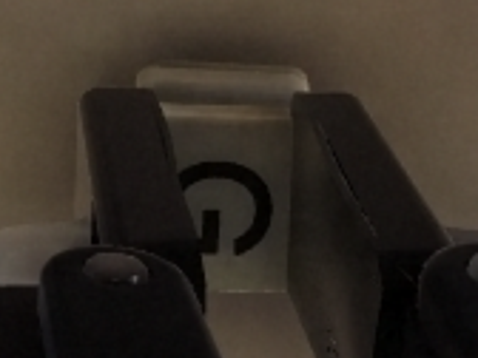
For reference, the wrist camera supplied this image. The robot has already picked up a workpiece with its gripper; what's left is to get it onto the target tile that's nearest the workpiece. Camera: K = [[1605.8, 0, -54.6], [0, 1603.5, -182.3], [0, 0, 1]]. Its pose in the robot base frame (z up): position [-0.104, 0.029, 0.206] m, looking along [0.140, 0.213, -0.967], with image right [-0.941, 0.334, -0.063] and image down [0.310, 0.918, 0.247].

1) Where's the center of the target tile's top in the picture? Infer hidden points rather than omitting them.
[219, 166]

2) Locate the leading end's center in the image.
[204, 189]

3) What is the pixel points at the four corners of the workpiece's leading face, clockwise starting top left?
[119, 100], [299, 106], [288, 276], [111, 270]

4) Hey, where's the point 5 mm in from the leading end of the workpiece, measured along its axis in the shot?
[212, 207]

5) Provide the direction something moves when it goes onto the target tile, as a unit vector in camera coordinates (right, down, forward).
[0.06, -0.25, 0.97]

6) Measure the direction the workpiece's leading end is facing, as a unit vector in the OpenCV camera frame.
[0.00, -0.15, 0.99]

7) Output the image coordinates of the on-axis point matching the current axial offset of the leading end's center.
[227, 199]

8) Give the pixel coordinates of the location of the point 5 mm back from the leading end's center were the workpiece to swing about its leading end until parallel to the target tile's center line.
[209, 211]

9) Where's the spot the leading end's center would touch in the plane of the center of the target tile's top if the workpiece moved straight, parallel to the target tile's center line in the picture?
[198, 156]

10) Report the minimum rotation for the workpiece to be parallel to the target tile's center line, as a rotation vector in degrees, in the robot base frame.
[-4, 5, 0]

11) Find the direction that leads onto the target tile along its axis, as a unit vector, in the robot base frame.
[0.00, 0.00, -1.00]

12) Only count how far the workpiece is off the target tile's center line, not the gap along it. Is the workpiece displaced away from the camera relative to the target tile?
No

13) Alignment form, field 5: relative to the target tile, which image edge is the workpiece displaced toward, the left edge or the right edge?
Left edge

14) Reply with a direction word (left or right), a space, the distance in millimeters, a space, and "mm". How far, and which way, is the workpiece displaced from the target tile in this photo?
left 2 mm

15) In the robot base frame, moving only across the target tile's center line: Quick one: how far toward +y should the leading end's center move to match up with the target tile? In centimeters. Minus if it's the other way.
+0.2

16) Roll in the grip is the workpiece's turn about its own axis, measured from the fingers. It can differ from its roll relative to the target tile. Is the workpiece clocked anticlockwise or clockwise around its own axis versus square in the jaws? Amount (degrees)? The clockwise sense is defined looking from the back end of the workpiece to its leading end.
clockwise, 1°

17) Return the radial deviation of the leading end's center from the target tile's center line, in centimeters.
0.3 cm
